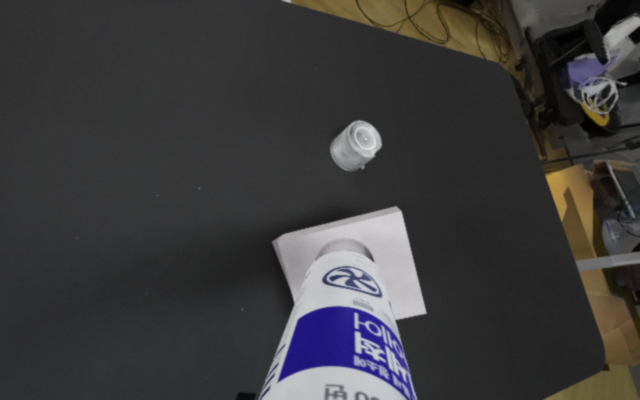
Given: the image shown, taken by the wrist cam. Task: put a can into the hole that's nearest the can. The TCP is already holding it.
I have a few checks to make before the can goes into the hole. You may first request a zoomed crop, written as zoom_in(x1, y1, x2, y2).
zoom_in(240, 150, 490, 400)
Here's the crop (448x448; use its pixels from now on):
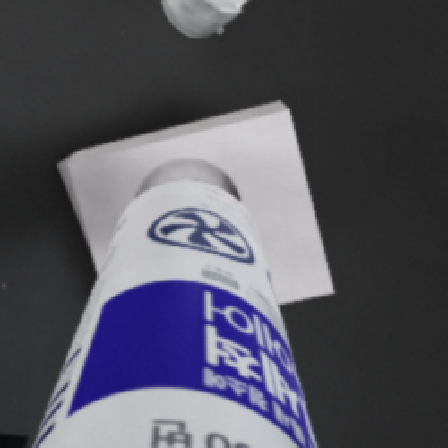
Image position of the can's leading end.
(186, 246)
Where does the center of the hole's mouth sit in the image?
(187, 210)
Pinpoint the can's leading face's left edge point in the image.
(117, 241)
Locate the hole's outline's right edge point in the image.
(241, 213)
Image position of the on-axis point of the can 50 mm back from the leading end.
(183, 303)
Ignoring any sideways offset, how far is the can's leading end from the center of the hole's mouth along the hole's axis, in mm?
Unclear from this far: roughly 75 to 111 mm. A closer look would settle it.
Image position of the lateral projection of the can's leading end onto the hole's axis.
(184, 278)
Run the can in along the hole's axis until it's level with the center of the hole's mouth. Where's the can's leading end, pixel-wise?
(188, 186)
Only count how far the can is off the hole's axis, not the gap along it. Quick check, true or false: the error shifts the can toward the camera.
True
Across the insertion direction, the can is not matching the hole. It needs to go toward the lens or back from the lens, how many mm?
Back from the lens, 14.2 mm.
